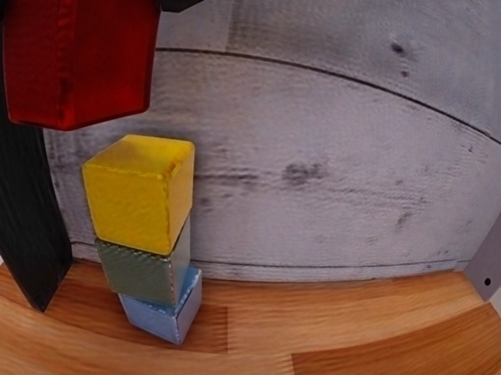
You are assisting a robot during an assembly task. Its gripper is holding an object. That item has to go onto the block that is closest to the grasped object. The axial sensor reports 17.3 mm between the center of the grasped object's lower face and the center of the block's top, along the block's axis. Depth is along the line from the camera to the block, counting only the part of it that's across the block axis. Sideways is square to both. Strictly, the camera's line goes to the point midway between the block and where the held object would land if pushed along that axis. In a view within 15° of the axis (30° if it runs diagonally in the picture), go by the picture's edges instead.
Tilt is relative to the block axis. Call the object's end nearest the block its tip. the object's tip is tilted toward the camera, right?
no
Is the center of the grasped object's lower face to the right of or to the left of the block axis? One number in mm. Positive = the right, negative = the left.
-18
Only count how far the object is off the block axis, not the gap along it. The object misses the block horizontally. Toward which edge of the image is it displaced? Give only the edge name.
left
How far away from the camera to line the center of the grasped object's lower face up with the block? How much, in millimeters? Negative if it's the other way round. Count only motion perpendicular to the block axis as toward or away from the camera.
4
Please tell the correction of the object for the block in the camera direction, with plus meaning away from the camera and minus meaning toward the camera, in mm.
+4 mm
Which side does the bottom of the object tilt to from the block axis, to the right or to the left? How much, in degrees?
0°
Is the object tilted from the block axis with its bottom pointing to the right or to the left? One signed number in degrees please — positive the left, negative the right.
0
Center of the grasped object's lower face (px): x=82, y=102
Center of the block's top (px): x=142, y=150
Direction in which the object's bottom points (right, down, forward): [-0.21, 0.81, 0.55]
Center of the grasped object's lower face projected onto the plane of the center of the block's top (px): x=88, y=160
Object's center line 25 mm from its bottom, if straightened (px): x=86, y=11
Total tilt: 7°
